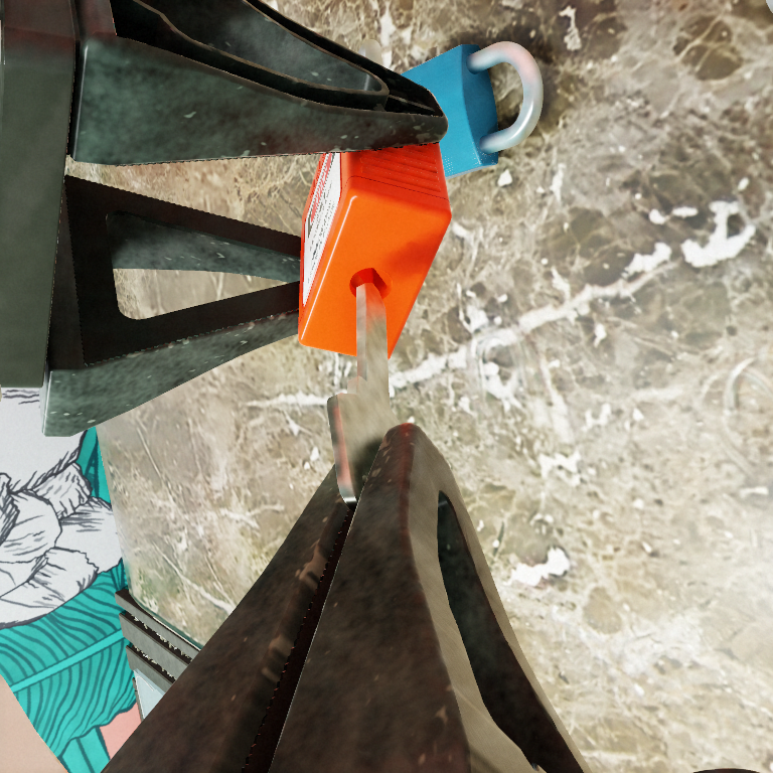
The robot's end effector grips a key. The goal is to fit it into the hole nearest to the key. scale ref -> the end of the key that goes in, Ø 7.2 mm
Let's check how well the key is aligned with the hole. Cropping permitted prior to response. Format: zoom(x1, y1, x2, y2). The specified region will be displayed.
zoom(260, 200, 480, 420)
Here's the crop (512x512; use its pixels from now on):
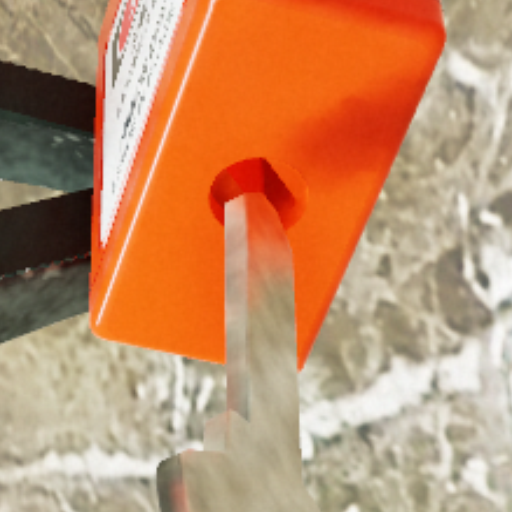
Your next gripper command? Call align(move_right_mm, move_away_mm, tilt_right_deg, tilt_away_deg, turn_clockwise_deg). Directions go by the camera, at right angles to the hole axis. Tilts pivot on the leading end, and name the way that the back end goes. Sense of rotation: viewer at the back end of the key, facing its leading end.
align(0.1, 2.9, 1, 0, 0)
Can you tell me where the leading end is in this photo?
(258, 206)
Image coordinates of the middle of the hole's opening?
(258, 197)
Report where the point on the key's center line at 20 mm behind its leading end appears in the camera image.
(262, 374)
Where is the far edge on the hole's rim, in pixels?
(261, 237)
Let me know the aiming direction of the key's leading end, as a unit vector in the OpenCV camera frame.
[-0.03, -0.70, 0.72]
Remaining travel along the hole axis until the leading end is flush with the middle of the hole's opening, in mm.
4.8 mm
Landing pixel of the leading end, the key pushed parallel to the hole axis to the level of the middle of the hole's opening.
(256, 170)
